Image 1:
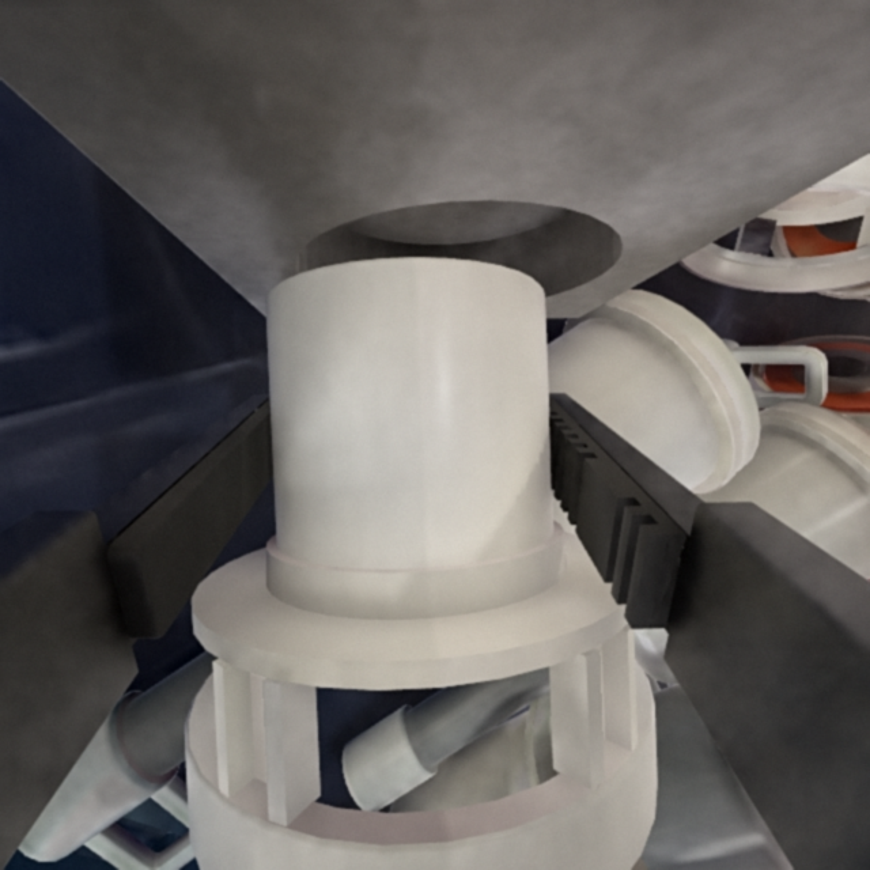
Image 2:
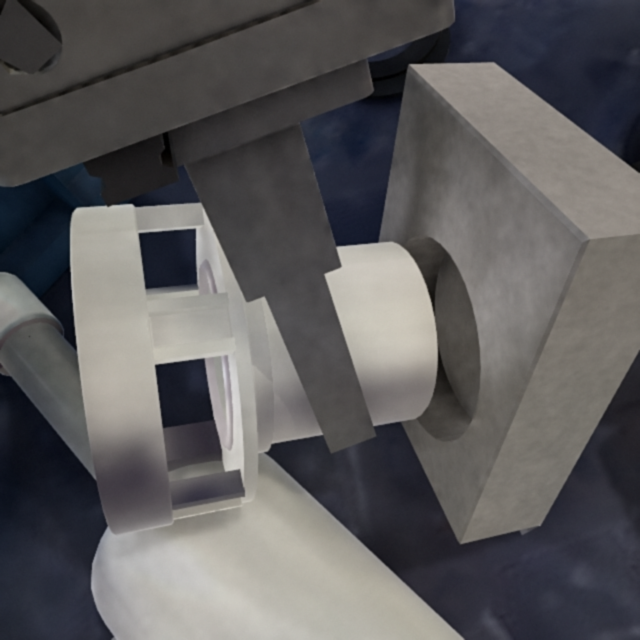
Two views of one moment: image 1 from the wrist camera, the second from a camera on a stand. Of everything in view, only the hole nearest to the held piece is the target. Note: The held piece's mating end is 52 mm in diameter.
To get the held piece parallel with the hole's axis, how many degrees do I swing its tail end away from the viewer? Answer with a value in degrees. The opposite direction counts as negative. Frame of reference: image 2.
0
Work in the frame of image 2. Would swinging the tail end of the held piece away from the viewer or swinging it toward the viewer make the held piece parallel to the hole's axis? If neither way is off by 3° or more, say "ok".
ok
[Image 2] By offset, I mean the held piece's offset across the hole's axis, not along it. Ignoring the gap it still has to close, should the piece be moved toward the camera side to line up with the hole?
Yes
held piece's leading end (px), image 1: (407, 304)
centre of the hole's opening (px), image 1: (456, 273)
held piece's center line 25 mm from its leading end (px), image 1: (412, 433)
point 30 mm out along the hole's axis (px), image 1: (462, 434)
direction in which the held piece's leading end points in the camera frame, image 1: [-0.04, -1.00, -0.02]
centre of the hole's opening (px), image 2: (427, 338)
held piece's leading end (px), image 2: (398, 330)
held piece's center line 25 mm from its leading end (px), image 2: (316, 341)
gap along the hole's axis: 5 mm
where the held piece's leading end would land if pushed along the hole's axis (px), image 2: (412, 328)
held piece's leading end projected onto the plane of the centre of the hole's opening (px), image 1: (406, 281)
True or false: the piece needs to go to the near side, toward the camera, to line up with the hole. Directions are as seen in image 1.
True
